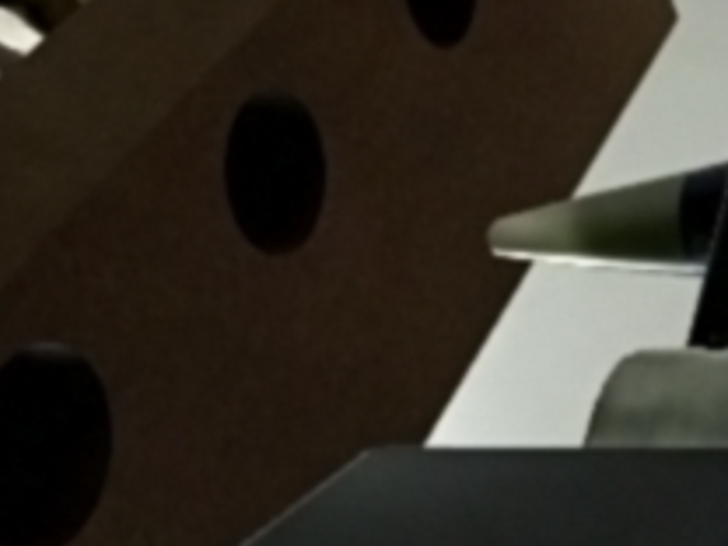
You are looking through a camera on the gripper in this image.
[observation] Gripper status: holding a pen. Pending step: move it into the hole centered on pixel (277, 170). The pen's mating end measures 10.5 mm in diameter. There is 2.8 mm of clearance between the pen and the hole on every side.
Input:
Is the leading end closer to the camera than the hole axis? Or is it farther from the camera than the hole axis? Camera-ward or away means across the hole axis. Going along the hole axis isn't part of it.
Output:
closer

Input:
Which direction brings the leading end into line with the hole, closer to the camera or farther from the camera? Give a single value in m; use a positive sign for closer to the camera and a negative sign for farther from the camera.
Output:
-0.0112

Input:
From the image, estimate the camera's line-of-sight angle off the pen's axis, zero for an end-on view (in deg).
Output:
60

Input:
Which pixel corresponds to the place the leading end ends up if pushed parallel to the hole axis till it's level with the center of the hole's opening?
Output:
(206, 258)

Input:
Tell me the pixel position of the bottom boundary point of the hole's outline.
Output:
(280, 256)

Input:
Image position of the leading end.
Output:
(494, 237)

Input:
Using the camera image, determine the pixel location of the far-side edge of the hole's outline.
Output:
(325, 168)

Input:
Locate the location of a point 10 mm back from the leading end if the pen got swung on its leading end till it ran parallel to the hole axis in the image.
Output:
(600, 230)

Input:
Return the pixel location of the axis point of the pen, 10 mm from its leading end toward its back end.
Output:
(600, 230)

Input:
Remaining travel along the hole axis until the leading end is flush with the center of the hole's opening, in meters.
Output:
0.0303 m
